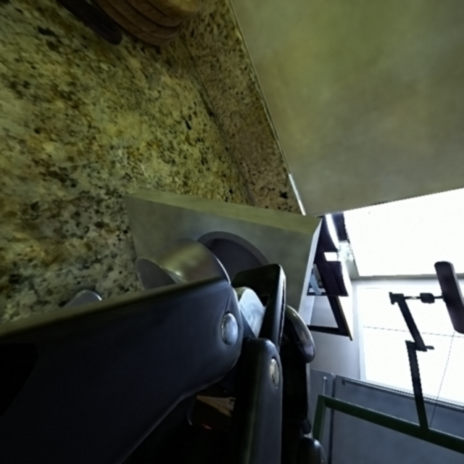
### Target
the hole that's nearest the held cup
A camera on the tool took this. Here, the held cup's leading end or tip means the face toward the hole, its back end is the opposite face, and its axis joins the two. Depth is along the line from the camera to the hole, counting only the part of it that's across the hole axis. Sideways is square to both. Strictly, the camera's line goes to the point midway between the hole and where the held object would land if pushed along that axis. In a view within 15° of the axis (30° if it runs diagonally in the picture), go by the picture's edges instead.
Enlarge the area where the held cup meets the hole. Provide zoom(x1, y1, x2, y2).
zoom(100, 160, 290, 350)
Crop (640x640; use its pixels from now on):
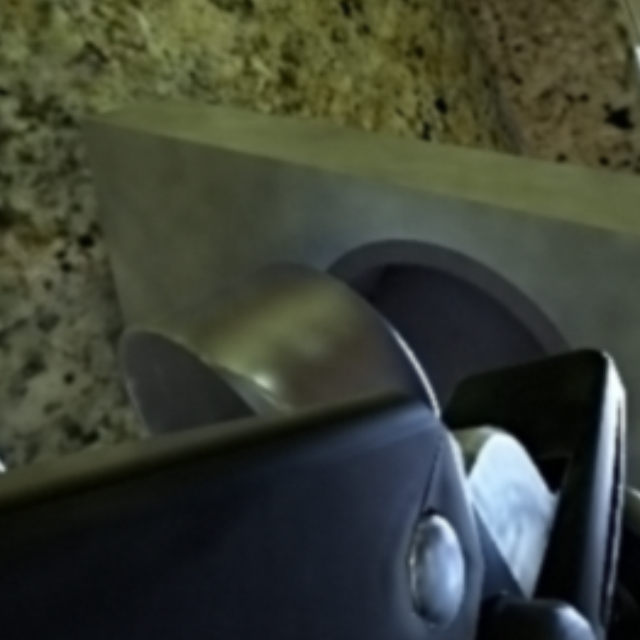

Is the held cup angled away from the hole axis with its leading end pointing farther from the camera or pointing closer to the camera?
closer

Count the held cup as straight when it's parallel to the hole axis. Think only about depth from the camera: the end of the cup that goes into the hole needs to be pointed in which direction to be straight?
Away from the camera

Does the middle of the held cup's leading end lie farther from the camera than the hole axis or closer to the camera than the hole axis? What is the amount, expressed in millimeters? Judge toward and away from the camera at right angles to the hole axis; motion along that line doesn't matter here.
farther, 13.5 mm

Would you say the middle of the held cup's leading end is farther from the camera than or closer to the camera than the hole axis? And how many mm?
farther, 13.5 mm

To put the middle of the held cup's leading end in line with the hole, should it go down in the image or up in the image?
down

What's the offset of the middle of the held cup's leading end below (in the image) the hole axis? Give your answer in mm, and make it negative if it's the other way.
-19.6

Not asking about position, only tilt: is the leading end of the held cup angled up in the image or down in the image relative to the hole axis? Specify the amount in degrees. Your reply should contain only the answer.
up, 1 degree

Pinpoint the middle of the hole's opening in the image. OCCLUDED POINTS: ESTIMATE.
(434, 402)

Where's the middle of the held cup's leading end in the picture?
(340, 376)

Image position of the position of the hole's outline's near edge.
(528, 329)

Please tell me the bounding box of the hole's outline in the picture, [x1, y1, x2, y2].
[319, 262, 577, 530]

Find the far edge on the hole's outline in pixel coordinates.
(363, 458)

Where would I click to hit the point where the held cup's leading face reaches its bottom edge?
(429, 479)

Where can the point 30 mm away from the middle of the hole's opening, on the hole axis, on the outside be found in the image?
(355, 483)

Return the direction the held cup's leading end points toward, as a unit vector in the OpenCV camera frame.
[0.59, -0.45, 0.67]

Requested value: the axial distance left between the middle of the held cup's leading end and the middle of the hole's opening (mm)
5.6 mm

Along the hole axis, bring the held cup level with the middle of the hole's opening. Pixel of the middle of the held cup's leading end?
(354, 365)
